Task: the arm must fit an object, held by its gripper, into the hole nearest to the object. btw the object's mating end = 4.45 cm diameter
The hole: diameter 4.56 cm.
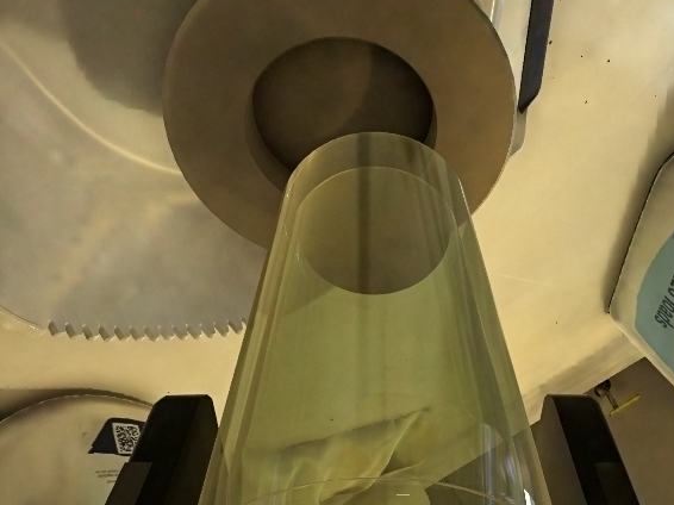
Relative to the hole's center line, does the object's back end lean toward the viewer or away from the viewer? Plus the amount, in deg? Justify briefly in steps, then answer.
If it were straight, the object would be seen about 35° from end-on
It's seen about 31° from end-on
Its back end leans 35 - 31 = 4° toward the viewer, so its leading end points away from the viewer
=> Toward, 4°
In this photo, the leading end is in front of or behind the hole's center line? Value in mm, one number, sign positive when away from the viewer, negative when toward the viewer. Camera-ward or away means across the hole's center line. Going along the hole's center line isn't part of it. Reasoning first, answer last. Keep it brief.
Leading end at (374, 214), hole at (341, 132)
Gap along the axis ≈ 9.0 mm
Pushed straight in, it lands at (373, 194)
Its miss has a component of 60.4 px away from the viewer
Scale that way ≈ 3.54 px/mm
Offset = 60.4 / 3.54 = 17.1 mm
=> 17.1
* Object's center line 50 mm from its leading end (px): (374, 366)
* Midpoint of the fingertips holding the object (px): (377, 424)
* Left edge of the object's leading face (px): (282, 210)
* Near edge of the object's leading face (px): (378, 129)
